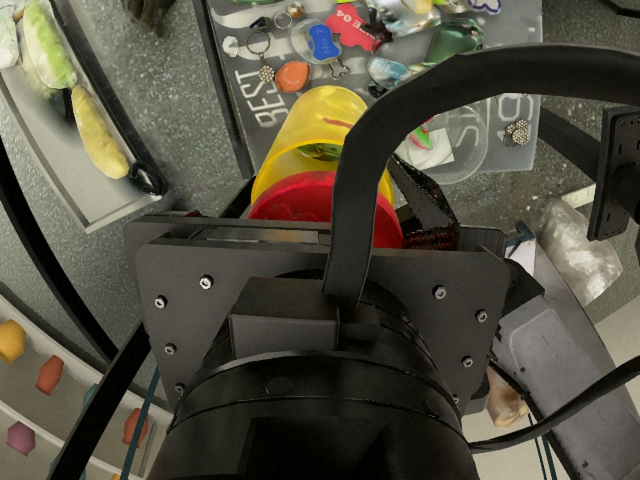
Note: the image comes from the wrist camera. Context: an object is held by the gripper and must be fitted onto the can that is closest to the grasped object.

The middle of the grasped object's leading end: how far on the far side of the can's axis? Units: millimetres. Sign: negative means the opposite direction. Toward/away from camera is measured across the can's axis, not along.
13.3

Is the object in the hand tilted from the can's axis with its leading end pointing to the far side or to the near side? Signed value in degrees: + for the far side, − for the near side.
0

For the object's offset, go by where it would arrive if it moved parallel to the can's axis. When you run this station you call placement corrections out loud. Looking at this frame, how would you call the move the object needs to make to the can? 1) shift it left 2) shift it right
1

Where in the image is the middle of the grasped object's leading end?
[322, 242]

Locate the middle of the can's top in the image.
[322, 208]

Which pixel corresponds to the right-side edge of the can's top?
[394, 212]

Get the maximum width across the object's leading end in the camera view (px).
156 px

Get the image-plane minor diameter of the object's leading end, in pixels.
125 px

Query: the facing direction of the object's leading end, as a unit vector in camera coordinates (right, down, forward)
[0.03, -0.60, 0.80]

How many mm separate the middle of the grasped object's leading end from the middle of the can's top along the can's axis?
14.8 mm

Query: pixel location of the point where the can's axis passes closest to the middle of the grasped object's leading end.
[321, 222]

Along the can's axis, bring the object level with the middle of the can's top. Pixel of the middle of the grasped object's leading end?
[322, 227]
